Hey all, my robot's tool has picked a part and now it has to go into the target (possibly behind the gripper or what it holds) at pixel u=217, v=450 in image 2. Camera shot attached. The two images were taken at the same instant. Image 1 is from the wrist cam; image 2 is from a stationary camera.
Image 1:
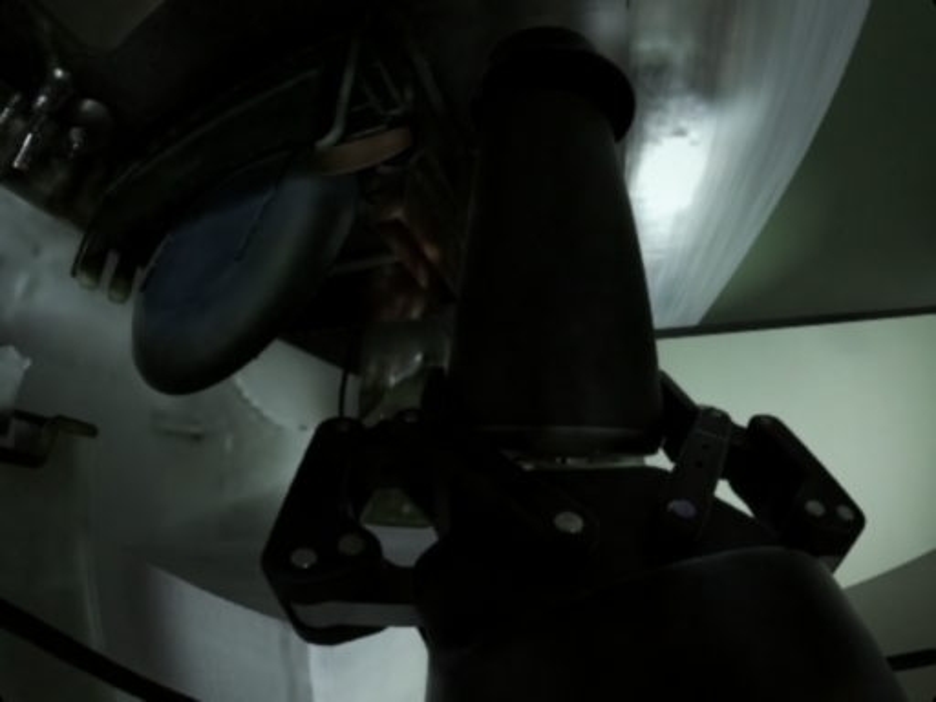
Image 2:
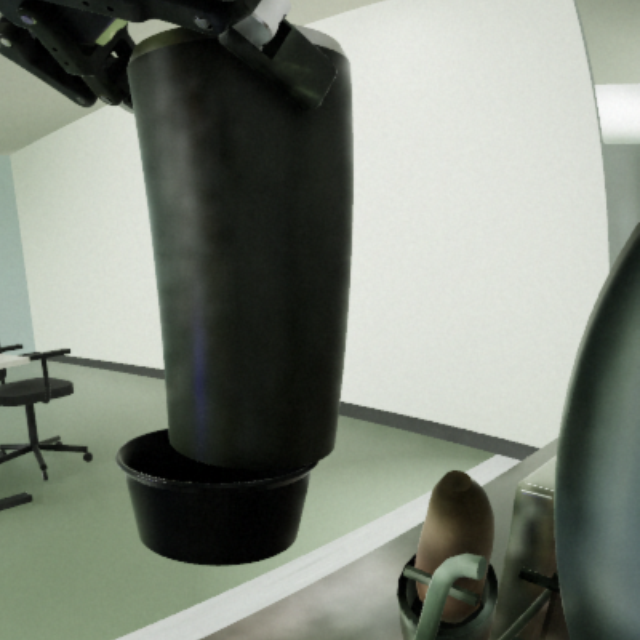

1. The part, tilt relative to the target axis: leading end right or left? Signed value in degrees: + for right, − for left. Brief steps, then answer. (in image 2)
Leading end at [252, 438]
50 mm back along its center line: [252, 320]
If it were straight, that would be at [247, 319]
The difference has a component of 4.6 px right
At about 2.46 px/mm, that's 4.6 / 2.46 = 1.9 mm
Its back end leans asin(1.9 / 50) = 2° that way, so its leading end points left
Answer: -2
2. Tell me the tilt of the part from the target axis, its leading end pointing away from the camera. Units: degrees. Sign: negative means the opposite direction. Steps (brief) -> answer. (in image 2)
If it were straight, the part would be seen about 74° from end-on
It's seen about 71° from end-on
Its back end leans 74 - 71 = 3° towards the camera, so its leading end points away from the camera
Answer: +3
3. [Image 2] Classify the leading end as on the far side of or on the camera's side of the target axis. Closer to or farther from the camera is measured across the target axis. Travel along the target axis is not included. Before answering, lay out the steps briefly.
Image 2: leading end at [252, 438], target at [217, 450]
Image 1: leading end at [546, 140], target at [554, 115]
Let g be the gap along the axis, d the offset away from image 2's camera, and s the offset to the right in image 2
s ≈ 14.7 mm
In image 2 it looks 4.6 mm out along the axis: 0.96 g + 0.29 d - 0.01 s = 4.6
In image 1 it looks -7.0 mm across the axis (right is positive): 0.69 d - 0.73 s = -7.0
Solving: g = 3.3 mm, d = 5.4 mm
Answer: far side
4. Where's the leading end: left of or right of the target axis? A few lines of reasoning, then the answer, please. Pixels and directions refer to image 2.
Leading end at [252, 438], target at [217, 450]
Gap along the axis ≈ 3.3 mm
Pushed straight in, it lands at [252, 446]
Its miss has a component of 34.5 px right
Scale that way ≈ 2.35 px/mm
Offset = 34.5 / 2.35 = 14.7 mm
Answer: right
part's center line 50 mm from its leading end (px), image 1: [551, 212]
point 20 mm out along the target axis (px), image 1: [559, 140]
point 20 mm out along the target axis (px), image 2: [215, 403]
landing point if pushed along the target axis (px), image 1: [545, 136]
